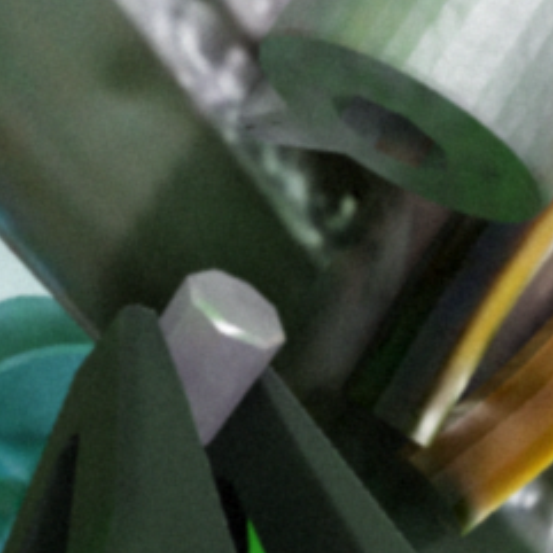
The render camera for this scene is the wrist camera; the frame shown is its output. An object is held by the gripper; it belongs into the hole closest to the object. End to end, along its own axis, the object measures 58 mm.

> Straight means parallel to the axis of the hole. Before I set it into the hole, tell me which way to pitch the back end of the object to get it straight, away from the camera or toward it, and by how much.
Toward the camera by 26°
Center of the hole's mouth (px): (388, 134)
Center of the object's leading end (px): (239, 302)
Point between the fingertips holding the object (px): (167, 356)
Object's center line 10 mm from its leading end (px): (193, 369)
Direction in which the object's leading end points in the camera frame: [0.48, -0.80, -0.35]
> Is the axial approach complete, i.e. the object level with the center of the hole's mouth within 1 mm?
No
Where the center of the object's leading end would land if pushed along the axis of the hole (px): (364, 117)
